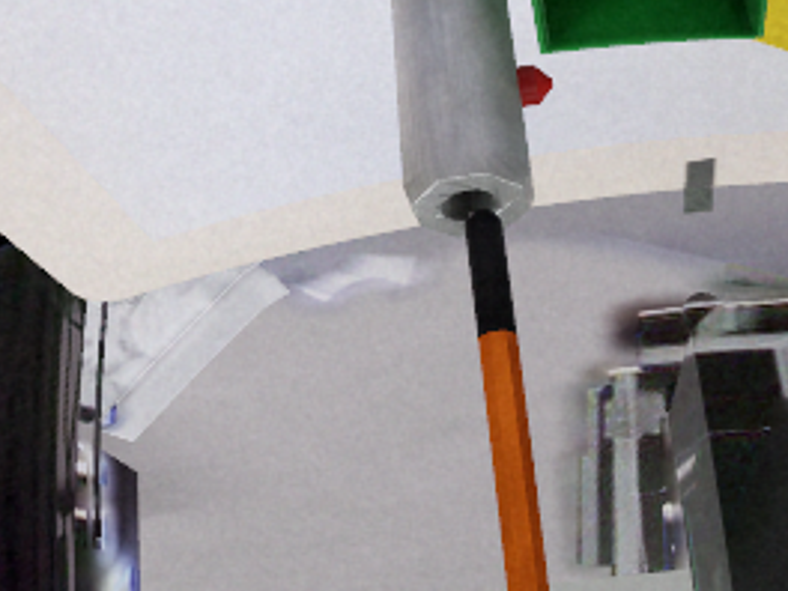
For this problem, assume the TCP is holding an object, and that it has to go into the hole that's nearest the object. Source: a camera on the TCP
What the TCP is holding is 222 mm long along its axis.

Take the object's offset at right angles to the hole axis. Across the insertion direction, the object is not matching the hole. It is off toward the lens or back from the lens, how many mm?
Toward the lens, 2 mm.
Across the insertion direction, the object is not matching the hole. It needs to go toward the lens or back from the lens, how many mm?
Back from the lens, 2 mm.
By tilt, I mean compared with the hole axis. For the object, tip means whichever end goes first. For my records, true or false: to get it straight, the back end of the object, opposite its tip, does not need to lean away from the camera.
True
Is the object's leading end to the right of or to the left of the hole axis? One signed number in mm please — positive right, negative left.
+2
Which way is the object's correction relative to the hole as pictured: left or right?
Left
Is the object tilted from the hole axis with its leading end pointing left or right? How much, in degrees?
left, 1°
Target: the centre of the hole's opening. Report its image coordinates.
(471, 207)
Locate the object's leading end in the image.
(481, 213)
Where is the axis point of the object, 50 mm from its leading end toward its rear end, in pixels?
(511, 452)
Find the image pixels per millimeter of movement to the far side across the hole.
2.8
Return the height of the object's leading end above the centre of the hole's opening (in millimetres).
3 mm
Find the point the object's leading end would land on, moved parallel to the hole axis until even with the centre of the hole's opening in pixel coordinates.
(480, 200)
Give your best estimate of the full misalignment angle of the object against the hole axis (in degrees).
2°
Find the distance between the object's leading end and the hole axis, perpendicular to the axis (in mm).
3 mm
